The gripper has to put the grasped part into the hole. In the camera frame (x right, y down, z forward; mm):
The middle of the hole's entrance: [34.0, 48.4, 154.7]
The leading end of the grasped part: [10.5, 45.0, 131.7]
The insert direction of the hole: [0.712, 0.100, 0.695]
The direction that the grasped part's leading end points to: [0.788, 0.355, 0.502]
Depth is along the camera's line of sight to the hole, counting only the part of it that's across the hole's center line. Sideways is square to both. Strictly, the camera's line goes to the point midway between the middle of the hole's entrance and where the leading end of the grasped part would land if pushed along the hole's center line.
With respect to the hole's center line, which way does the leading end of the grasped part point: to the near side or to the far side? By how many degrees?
5° to the near side
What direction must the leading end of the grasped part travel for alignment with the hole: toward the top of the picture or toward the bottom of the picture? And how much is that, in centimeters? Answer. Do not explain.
0.01 cm down
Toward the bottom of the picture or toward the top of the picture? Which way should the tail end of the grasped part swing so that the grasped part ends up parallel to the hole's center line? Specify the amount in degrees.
18° down
